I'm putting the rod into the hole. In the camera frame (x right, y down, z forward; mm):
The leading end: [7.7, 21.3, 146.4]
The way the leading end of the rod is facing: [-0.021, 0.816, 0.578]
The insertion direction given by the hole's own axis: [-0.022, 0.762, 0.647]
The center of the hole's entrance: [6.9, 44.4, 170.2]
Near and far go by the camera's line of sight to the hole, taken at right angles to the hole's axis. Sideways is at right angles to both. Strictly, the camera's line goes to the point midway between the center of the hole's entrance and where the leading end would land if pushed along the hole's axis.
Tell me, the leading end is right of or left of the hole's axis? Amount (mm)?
0 mm

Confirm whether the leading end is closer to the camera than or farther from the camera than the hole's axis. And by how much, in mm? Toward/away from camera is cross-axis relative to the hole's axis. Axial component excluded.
3 mm closer

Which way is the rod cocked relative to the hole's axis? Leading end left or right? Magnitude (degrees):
1 degree right

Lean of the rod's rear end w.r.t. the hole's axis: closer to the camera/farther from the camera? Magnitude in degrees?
5 degrees farther
